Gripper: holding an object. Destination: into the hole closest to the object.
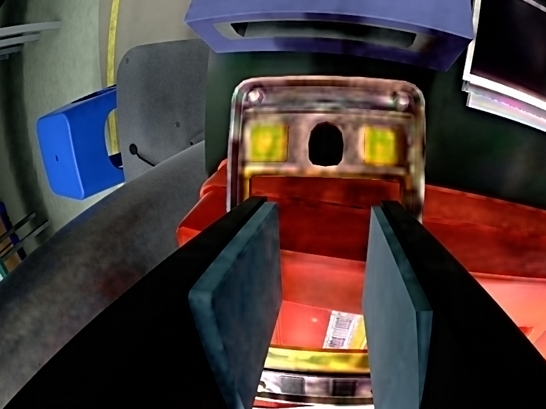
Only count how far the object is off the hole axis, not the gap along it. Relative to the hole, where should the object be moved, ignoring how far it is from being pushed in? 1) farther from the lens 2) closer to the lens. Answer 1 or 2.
1

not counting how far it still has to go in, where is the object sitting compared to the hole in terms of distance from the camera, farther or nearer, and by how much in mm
nearer, 3 mm

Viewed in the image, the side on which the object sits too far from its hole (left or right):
Right

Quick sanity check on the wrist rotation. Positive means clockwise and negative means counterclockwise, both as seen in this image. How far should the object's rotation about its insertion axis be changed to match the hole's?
-3°

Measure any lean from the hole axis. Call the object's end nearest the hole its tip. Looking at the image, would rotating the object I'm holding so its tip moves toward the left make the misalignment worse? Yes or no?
Yes
